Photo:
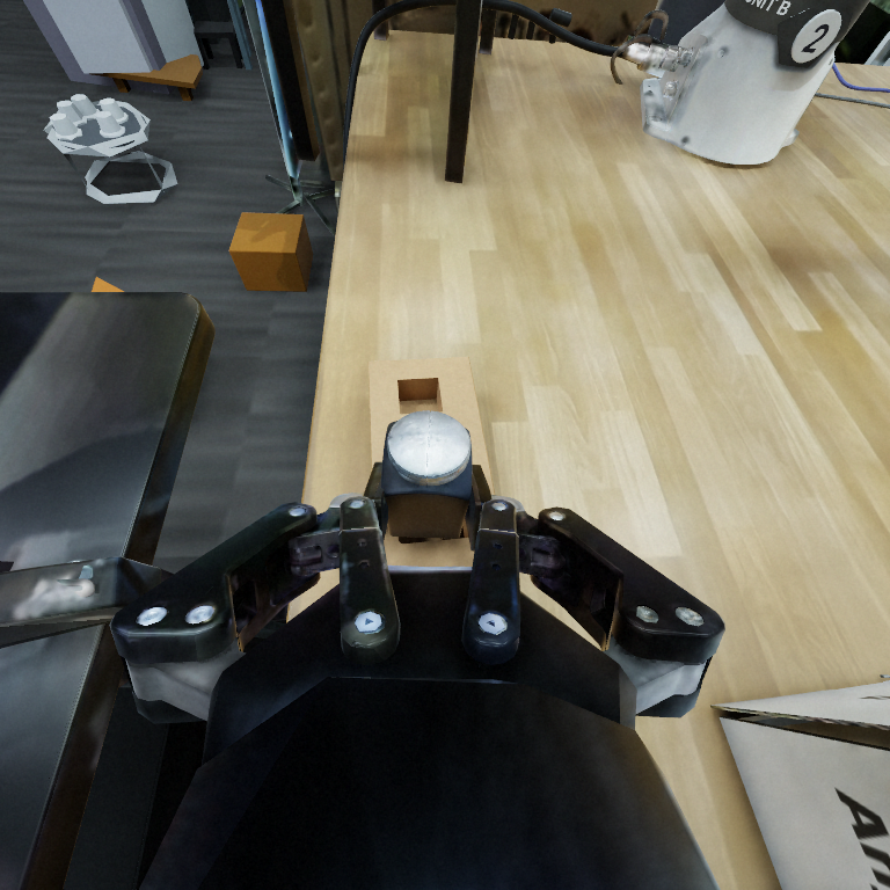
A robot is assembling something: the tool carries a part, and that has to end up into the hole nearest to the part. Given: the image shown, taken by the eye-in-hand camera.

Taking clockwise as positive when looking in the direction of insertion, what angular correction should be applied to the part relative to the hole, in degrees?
-8°

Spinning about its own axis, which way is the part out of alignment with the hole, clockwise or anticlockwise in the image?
It's out clockwise.

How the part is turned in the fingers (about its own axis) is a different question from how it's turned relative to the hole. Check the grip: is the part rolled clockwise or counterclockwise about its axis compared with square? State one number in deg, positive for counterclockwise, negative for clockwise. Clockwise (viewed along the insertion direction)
-1

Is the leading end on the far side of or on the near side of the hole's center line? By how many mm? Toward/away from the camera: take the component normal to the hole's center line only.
0.3 mm to the far side

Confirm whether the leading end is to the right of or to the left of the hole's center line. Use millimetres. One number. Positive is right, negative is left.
-3.0
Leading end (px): (426,505)
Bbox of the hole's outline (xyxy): [394, 472, 471, 544]
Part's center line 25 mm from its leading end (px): (427,485)
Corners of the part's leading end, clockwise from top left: (394,472), (459,475), (460,539), (388,537)
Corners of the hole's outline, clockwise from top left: (394,478), (461,472), (471,537), (398,544)
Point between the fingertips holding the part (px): (427,482)
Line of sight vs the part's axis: 21°
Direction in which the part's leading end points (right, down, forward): [-0.07, 0.49, 0.87]
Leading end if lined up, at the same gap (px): (431,506)
